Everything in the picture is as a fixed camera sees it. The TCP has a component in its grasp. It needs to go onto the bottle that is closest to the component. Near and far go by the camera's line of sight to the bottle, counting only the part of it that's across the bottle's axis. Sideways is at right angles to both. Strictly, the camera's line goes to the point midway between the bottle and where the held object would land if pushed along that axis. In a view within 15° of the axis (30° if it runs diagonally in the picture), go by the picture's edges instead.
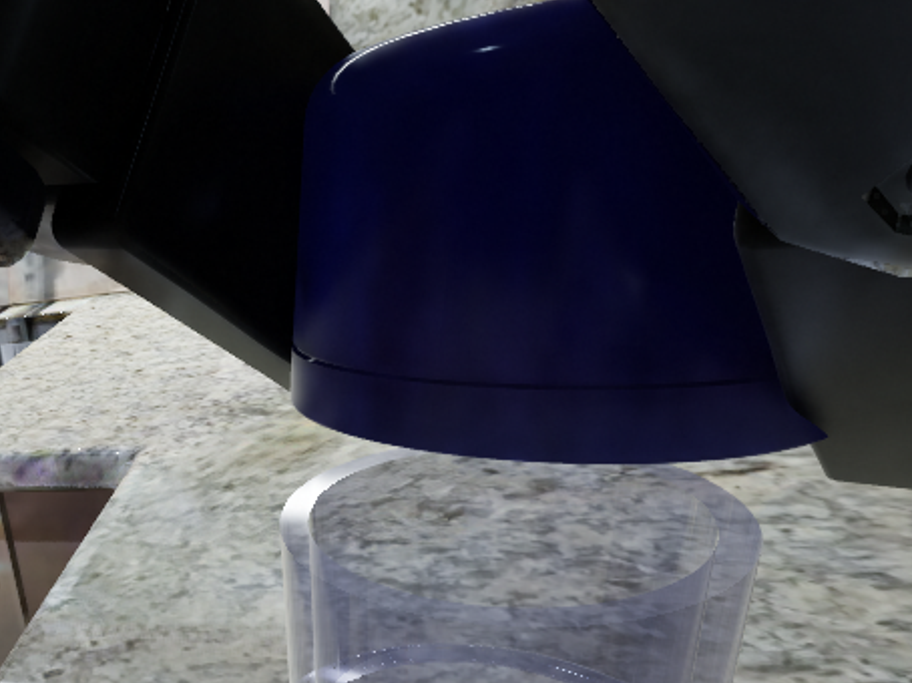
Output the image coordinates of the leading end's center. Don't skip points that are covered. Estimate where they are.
(531,398)
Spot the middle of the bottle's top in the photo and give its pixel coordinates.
(492,514)
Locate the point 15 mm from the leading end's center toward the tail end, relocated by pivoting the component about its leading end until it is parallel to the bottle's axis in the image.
(549,160)
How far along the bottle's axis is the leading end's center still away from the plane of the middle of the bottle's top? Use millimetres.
4 mm
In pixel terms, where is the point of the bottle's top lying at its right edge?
(762,525)
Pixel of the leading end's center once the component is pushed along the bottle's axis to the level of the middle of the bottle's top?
(527,453)
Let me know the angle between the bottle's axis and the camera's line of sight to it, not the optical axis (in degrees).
64
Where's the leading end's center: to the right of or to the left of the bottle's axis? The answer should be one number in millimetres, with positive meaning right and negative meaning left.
+2
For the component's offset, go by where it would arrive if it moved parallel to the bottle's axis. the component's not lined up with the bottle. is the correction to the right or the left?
to the left
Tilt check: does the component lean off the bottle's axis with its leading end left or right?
Left
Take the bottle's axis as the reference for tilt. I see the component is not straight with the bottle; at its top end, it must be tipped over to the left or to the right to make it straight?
It must be tipped to the left.
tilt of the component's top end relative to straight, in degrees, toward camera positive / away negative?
-7°
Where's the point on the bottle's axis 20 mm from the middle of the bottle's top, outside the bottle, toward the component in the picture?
(512,168)
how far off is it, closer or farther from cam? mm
farther, 10 mm
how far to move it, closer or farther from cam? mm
closer, 10 mm
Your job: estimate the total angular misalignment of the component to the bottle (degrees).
7
